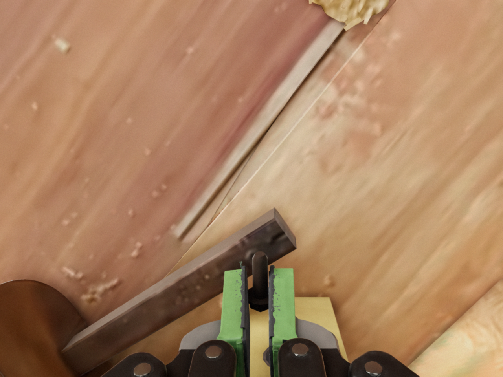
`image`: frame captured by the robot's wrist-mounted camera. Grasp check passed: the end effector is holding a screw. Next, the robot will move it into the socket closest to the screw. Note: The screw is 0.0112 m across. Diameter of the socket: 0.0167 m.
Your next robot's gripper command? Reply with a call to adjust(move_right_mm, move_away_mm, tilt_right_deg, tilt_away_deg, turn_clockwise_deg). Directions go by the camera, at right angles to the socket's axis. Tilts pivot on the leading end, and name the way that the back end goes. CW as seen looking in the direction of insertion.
adjust(9.7, 2.3, -1, 11, 0)
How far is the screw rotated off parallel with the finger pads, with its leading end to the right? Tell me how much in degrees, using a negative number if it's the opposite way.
-1
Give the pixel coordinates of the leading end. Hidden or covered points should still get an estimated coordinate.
(260, 304)
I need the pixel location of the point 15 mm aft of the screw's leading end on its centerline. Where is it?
(260, 271)
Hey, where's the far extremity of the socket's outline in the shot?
(285, 343)
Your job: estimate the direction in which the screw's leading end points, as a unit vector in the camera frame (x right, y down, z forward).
[0.02, 0.91, 0.40]
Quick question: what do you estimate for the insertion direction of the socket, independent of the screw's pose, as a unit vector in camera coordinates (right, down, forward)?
[0.03, 0.97, 0.22]
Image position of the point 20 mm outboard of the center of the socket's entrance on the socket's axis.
(286, 310)
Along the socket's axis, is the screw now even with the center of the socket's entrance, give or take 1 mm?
no
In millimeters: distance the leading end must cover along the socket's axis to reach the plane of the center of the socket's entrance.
24 mm
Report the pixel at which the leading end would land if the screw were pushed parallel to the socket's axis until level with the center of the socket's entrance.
(261, 359)
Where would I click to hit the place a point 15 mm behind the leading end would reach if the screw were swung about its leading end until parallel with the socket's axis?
(259, 267)
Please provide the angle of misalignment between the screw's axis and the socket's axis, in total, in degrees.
11
